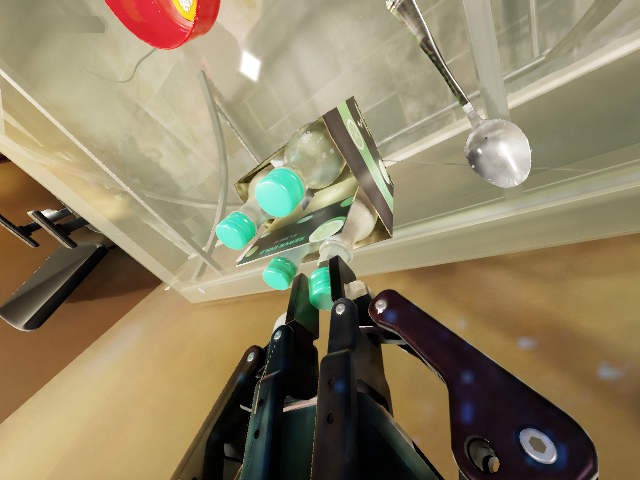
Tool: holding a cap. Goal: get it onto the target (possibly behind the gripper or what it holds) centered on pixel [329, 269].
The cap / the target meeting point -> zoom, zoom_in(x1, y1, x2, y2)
zoom_in(290, 230, 390, 330)
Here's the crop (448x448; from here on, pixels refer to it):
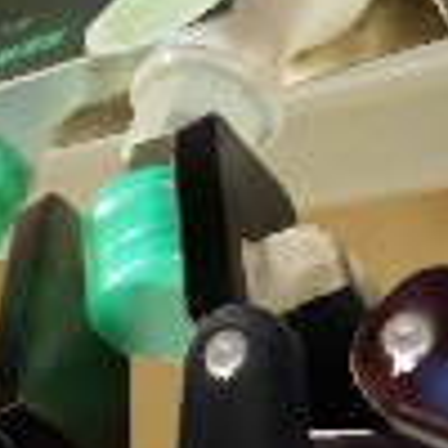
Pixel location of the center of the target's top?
(178, 175)
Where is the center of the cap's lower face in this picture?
(164, 219)
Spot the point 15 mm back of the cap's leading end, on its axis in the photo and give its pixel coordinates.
(174, 302)
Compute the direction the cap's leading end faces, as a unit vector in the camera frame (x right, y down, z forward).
[-0.07, -0.64, 0.76]
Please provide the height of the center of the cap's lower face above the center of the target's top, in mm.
7 mm
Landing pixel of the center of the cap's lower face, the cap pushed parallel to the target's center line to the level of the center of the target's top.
(177, 186)
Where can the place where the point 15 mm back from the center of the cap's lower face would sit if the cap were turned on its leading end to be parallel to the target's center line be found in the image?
(133, 299)
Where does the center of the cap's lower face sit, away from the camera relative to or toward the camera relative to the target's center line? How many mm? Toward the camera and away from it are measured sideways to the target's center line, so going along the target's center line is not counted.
away, 3 mm
